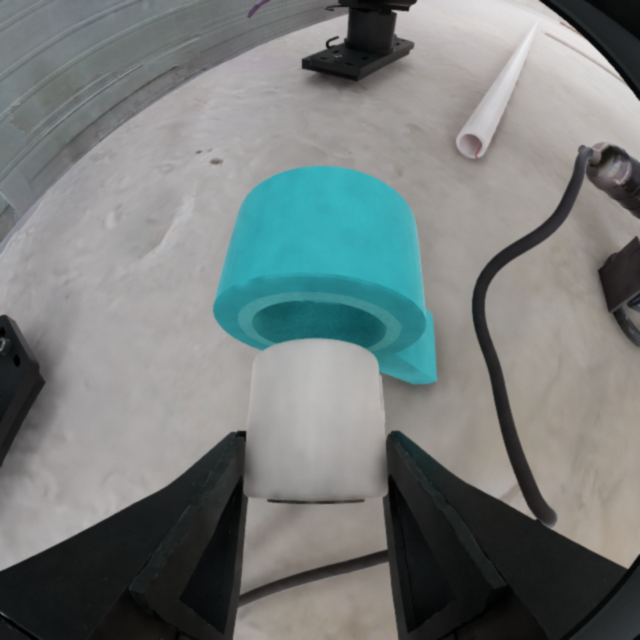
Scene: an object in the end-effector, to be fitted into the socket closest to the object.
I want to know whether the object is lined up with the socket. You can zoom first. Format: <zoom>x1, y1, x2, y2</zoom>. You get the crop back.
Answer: <zoom>160, 210, 480, 530</zoom>
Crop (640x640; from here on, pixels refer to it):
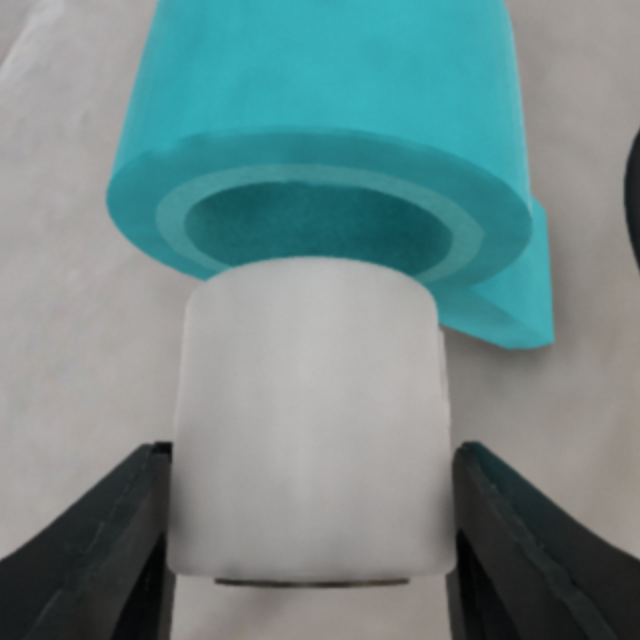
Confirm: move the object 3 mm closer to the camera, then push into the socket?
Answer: No. Tilt the object's tail end 4 deg left and 8 deg farther from the camera, pivoting on its leading end. Then make that move, and guide it straight in.
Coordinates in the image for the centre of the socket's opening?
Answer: (317, 243)
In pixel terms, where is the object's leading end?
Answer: (311, 313)
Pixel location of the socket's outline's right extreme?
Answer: (449, 253)
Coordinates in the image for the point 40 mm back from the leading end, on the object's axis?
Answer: (311, 557)
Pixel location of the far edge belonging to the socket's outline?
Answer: (313, 284)
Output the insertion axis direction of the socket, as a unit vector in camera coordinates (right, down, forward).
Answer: [0.07, -0.91, 0.40]
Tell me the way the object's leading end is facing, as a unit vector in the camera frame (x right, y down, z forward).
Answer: [0.00, -0.85, 0.53]
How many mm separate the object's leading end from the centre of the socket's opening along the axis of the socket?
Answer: 12 mm
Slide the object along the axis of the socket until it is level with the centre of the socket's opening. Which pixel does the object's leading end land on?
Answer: (316, 248)
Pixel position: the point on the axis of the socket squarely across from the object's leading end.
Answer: (311, 309)
